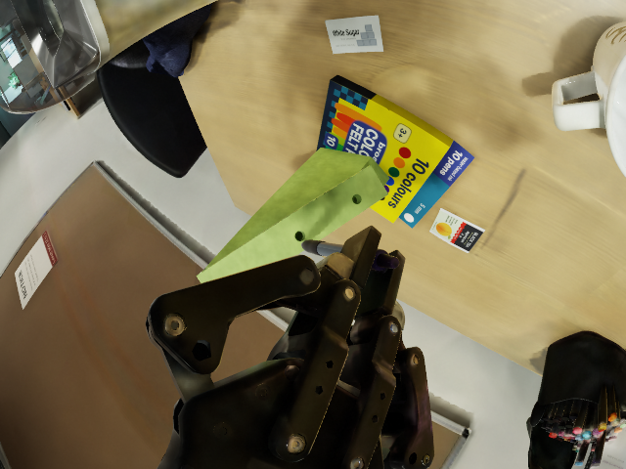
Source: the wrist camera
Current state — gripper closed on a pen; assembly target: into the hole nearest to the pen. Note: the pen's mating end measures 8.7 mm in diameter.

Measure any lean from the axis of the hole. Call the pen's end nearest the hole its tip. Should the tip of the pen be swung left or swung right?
It should be swung right.

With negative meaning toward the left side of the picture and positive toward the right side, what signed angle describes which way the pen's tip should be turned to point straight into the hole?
+6.2°

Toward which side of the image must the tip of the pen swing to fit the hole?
Right

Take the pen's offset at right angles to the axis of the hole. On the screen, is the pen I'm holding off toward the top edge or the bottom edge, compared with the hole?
bottom

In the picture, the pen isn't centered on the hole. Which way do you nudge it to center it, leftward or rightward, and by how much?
Leftward, 2.2 mm
